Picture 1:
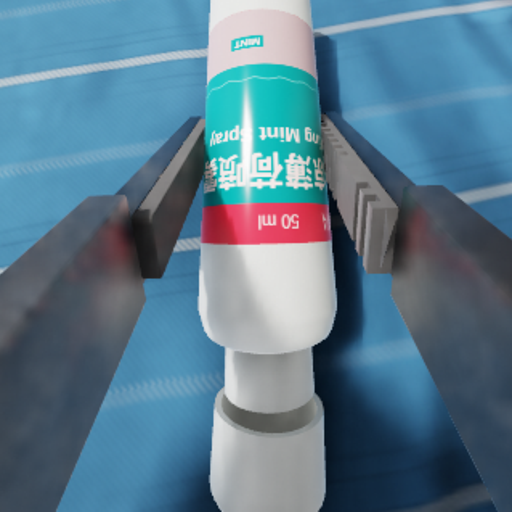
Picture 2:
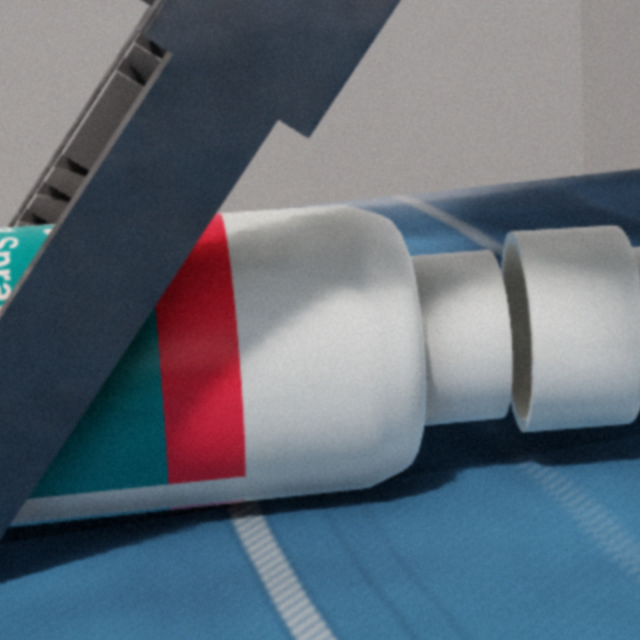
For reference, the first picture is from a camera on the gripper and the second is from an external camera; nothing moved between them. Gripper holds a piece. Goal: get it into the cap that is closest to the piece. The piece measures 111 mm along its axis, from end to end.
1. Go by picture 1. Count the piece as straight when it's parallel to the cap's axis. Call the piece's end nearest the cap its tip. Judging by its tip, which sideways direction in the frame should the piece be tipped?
Left
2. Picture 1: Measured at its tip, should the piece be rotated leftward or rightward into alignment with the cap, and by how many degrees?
Leftward, 3°
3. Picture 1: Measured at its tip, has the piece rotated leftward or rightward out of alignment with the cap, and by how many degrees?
Rightward, 3°
